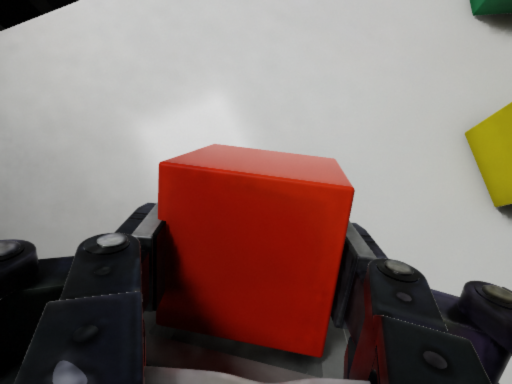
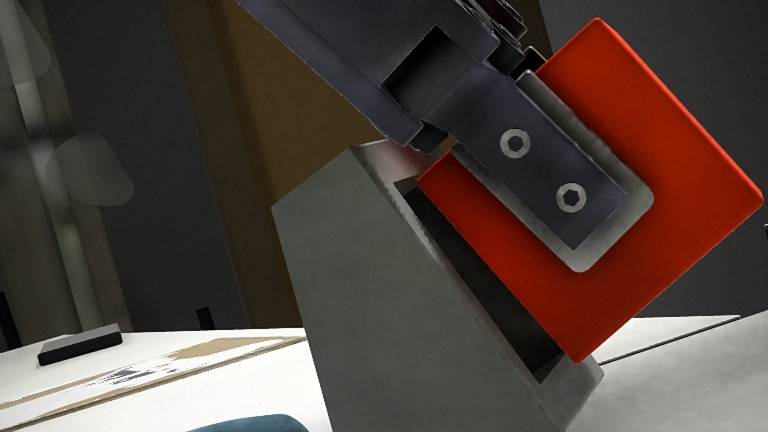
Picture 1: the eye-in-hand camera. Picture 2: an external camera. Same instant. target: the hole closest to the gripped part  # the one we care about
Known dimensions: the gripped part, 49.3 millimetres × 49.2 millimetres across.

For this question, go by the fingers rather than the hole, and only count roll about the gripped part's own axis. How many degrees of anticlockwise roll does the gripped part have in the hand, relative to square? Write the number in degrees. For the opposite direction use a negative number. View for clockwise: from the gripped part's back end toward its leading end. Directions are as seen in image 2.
-10
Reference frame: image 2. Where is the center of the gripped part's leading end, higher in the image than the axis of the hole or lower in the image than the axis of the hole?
lower
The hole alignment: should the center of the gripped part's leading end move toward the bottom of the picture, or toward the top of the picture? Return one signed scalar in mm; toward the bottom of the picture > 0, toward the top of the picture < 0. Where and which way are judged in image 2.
-2.2
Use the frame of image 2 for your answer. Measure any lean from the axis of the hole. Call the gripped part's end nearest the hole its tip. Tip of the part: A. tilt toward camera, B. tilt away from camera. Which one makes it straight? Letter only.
B
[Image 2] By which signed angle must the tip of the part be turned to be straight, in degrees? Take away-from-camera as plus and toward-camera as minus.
+4°
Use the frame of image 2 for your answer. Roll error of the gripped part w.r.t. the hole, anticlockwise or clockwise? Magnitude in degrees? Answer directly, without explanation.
clockwise, 1 degree
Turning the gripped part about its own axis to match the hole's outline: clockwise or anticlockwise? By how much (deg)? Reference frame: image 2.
anticlockwise, 1 degree
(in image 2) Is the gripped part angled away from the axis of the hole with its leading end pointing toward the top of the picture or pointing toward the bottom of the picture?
down
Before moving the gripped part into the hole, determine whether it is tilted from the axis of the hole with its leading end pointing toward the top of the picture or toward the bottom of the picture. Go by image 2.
down
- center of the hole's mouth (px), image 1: (247, 308)
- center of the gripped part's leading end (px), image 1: (250, 294)
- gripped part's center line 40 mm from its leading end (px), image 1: (262, 187)
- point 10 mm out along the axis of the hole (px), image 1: (252, 282)
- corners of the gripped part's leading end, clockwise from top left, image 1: (206, 253), (316, 272), (322, 360), (154, 325)
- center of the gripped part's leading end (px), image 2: (510, 265)
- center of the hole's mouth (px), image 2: (488, 268)
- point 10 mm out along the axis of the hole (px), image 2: (525, 241)
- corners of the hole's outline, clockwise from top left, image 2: (392, 182), (442, 165), (573, 344), (539, 385)
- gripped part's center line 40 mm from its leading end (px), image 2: (651, 139)
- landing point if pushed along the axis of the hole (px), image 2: (494, 276)
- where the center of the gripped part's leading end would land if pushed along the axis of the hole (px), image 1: (248, 304)
